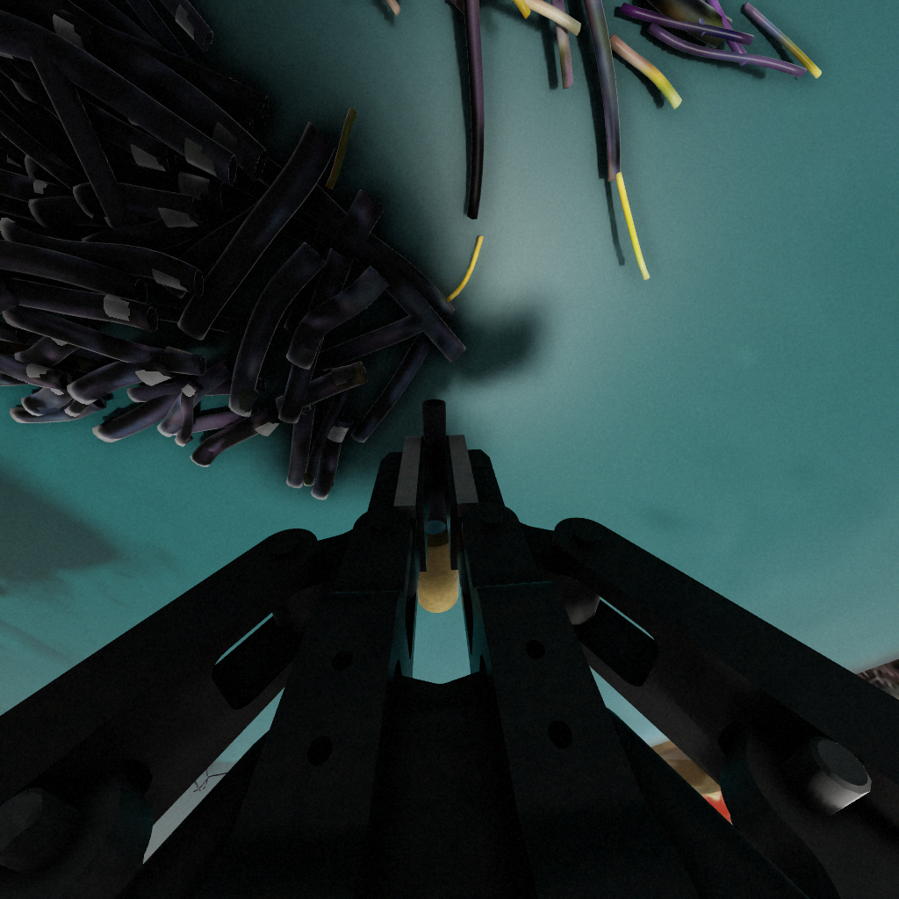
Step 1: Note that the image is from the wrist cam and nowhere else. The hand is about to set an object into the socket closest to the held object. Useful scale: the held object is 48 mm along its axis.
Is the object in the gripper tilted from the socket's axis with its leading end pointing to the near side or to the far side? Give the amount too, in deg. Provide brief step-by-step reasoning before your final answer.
Leading end at (437, 515)
30 mm back along its center line: (435, 452)
If it were straight, that would be at (434, 449)
The difference has a component of 3.1 px to the near side
At about 1.84 px/mm, that's 3.1 / 1.84 = 1.7 mm
Its tail end leans asin(1.7 / 30) = 3° that way, so its leading end points to the far side
=> 3° to the far side
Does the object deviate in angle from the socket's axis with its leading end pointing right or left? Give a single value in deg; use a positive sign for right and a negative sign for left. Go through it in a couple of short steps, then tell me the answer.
Leading end at (437, 515)
30 mm back along its center line: (435, 452)
If it were straight, that would be at (434, 449)
The difference has a component of 0.5 px right
At about 3.17 px/mm, that's 0.5 / 3.17 = 0.2 mm
Its tail end leans asin(0.2 / 30) = 0° that way
=> 0
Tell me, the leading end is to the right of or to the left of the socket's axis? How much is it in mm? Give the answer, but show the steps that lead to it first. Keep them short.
Leading end at (437, 515), socket at (433, 527)
Gap along the axis ≈ 3.6 mm
Pushed straight in, it lands at (438, 522)
Its miss has a component of 4.3 px right
Scale that way ≈ 2.69 px/mm
Offset = 4.3 / 2.69 = 1.6 mm
=> 1.6 mm right
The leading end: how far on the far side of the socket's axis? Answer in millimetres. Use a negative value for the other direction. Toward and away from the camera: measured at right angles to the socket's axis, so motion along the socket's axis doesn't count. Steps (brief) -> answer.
Leading end at (437, 515), socket at (433, 527)
Gap along the axis ≈ 3.6 mm
Pushed straight in, it lands at (438, 522)
Its miss has a component of 4.3 px to the far side
Scale that way ≈ 2.03 px/mm
Offset = 4.3 / 2.03 = 2.1 mm
=> 2.1
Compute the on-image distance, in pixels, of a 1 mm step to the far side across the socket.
2.1
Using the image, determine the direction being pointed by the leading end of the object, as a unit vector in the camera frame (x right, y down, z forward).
[0.00, 0.78, 0.62]
